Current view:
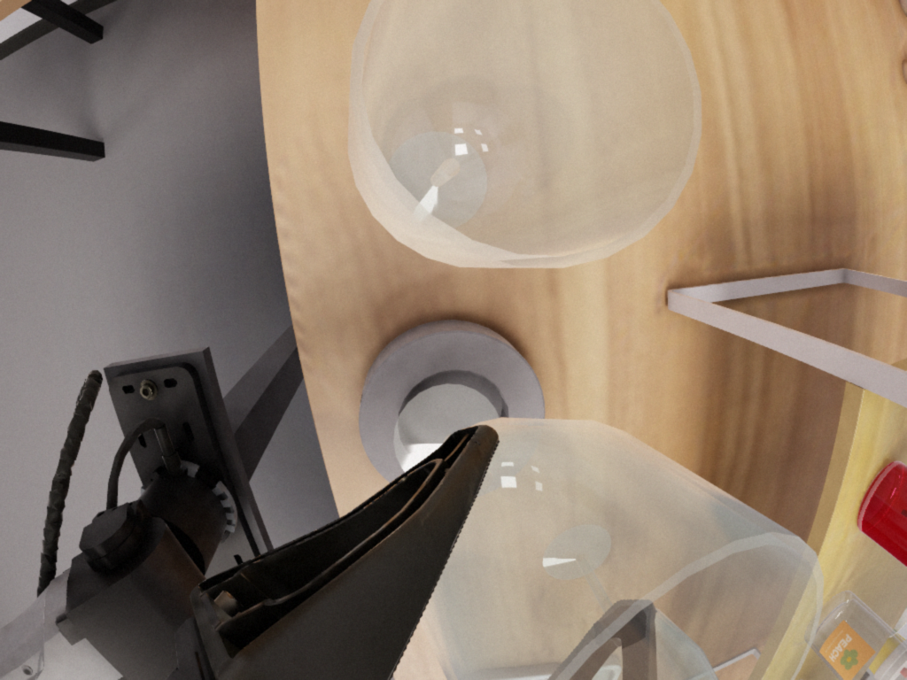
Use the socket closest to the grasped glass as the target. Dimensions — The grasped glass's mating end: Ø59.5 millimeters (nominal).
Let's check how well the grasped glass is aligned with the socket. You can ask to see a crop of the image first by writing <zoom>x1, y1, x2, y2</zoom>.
<zoom>280, 200, 760, 680</zoom>
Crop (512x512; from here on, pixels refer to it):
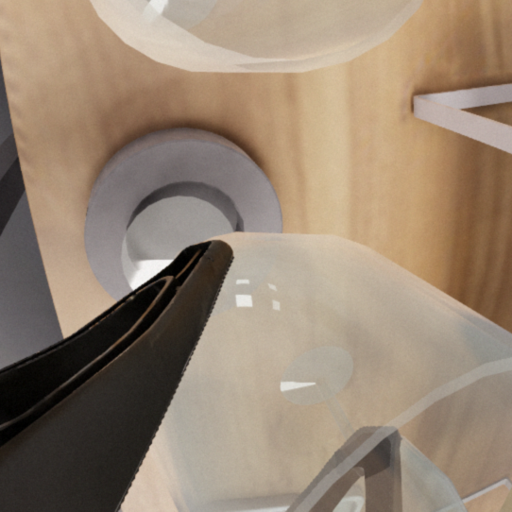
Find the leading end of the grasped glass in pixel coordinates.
(180, 254)
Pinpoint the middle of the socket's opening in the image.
(185, 238)
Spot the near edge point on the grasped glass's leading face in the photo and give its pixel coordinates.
(162, 198)
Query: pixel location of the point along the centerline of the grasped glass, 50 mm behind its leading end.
(204, 282)
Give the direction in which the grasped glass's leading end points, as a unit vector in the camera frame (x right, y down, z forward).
[-0.20, -0.03, 0.98]
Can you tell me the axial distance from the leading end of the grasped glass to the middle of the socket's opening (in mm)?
21.4 mm
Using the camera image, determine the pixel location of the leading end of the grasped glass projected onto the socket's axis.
(191, 255)
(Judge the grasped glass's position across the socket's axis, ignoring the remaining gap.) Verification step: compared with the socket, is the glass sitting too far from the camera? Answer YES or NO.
NO
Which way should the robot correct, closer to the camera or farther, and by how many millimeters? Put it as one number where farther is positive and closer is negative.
+2.2 mm
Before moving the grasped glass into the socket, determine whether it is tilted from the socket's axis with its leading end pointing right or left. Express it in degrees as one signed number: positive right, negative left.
-8
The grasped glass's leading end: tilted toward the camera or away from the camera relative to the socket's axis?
away
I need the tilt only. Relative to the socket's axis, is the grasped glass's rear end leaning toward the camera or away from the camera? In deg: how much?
toward, 11°
